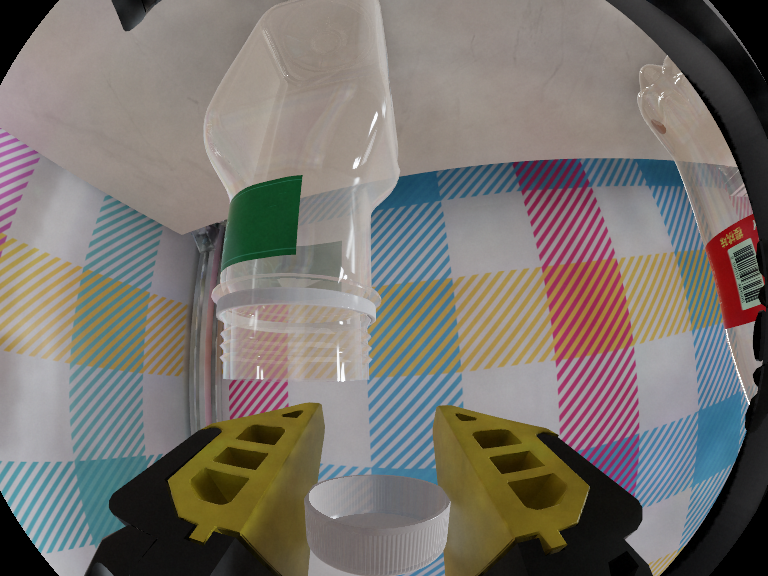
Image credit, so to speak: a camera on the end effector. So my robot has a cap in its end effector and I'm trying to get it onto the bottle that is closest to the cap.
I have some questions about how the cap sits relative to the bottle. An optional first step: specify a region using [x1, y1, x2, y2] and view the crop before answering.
[120, 106, 590, 576]
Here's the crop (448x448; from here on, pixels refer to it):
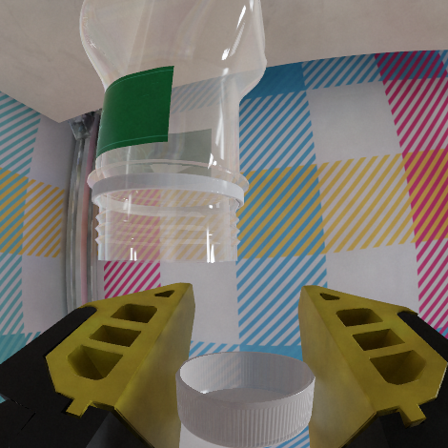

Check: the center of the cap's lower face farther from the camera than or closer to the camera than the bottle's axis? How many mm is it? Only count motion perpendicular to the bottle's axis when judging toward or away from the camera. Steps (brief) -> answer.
Leading end at (245, 371), bottle at (168, 261)
Gap along the axis ≈ 34.4 mm
Pushed straight on, it lands at (239, 259)
Its miss has a component of 0.5 px farther from the camera
Scale that way ≈ 0.06 px/mm
Offset = 0.5 / 0.06 = 8.3 mm
Answer: 8.3 mm farther

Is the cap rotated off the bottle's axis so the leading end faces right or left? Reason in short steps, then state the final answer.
Leading end at (245, 371)
10 mm back along its center line: (244, 399)
If it were straight, that would be at (247, 399)
The difference has a component of 2.3 px left
At about 3.34 px/mm, that's 2.3 / 3.34 = 0.7 mm
Its tail end leans asin(0.7 / 10) = 4° that way, so its leading end points right
Answer: right
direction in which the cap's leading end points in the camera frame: [0.02, -0.96, 0.29]
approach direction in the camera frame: [-0.05, -0.96, 0.28]
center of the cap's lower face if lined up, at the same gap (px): (176, 385)
